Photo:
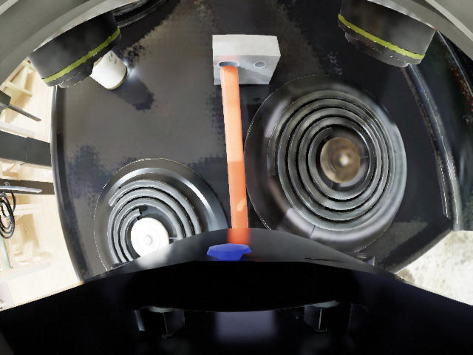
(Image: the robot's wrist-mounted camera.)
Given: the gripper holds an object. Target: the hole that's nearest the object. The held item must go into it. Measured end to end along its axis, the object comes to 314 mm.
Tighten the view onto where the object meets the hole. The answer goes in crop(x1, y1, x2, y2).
crop(170, 30, 270, 130)
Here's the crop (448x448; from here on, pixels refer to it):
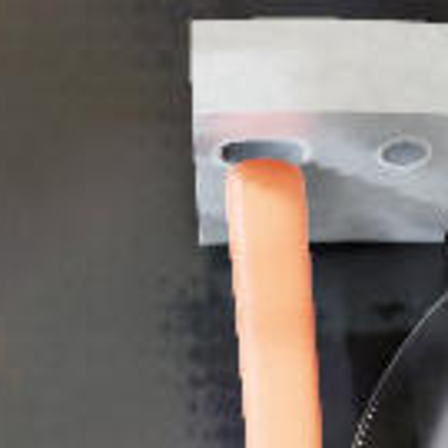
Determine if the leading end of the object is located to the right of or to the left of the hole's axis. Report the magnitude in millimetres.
0 mm
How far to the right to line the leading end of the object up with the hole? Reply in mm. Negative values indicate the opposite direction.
0
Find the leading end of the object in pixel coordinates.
[263, 163]
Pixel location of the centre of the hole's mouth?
[261, 153]
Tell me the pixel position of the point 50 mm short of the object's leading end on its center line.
[278, 367]
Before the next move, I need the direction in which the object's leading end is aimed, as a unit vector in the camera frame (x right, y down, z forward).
[-0.07, -0.99, 0.09]
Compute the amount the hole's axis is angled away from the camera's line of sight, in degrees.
54 degrees
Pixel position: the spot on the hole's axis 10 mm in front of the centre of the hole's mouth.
[264, 190]
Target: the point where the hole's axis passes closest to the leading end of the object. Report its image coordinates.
[262, 158]
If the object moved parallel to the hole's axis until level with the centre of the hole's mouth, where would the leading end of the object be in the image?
[263, 158]
